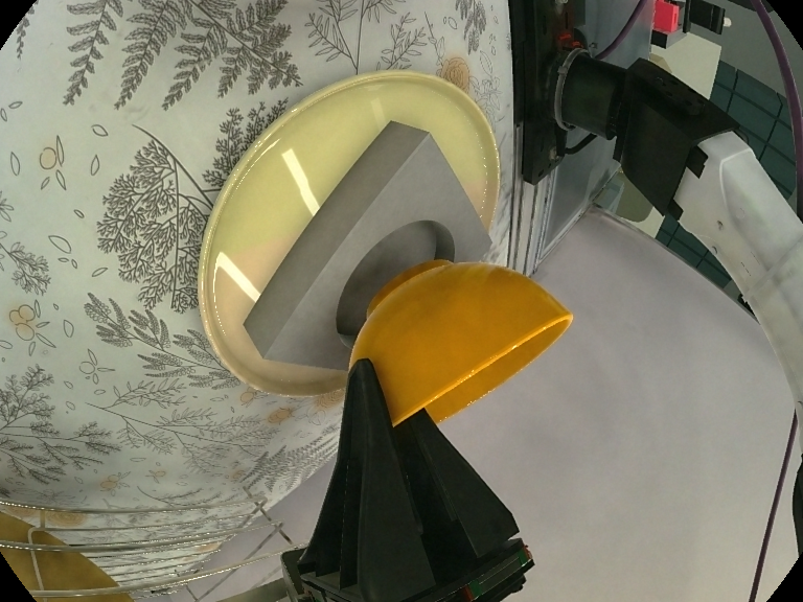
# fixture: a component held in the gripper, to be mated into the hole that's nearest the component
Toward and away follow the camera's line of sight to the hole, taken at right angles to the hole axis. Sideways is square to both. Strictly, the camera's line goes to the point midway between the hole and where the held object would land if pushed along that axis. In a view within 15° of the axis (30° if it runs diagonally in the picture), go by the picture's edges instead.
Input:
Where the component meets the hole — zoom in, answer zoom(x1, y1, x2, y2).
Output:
zoom(270, 110, 580, 420)
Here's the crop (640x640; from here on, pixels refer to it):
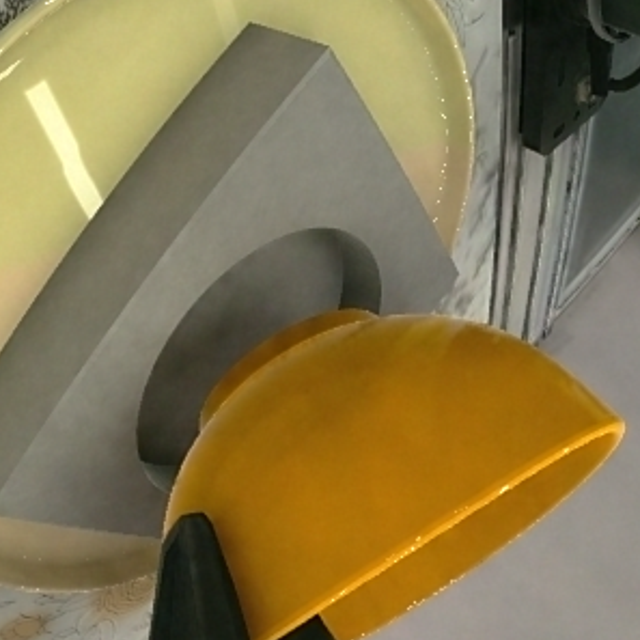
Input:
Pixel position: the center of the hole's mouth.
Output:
(272, 374)
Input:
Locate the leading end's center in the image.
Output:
(295, 383)
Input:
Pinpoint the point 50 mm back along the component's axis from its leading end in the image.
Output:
(403, 552)
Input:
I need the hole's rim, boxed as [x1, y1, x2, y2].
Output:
[136, 227, 381, 498]
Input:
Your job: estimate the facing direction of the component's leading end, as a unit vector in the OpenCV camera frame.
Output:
[-0.48, -0.76, 0.44]
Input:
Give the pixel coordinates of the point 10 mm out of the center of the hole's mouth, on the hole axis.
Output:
(297, 395)
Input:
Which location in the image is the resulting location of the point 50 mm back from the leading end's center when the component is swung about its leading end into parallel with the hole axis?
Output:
(447, 508)
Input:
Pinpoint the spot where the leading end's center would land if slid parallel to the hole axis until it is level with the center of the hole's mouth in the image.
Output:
(269, 362)
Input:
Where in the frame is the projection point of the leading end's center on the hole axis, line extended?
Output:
(297, 395)
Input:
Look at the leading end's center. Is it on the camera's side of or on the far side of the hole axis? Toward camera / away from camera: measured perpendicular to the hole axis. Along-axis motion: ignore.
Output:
camera's side
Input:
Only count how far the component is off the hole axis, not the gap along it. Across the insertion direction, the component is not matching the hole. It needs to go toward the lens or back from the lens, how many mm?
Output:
Back from the lens, 4.7 mm.
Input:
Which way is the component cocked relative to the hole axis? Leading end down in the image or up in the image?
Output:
up
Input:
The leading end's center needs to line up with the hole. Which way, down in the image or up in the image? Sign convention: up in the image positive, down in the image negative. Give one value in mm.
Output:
-1.9
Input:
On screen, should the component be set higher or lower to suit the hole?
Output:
lower
